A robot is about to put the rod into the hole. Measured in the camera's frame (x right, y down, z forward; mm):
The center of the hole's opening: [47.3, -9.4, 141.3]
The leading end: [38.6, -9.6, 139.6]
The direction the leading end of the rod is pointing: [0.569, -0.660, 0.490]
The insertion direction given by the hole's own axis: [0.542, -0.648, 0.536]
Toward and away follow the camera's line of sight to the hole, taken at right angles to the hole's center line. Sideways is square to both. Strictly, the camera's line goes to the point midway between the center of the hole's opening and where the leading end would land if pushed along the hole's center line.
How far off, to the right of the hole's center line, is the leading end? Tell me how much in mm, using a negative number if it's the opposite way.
-7

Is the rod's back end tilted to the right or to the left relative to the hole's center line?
left

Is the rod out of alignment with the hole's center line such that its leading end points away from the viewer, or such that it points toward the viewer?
toward
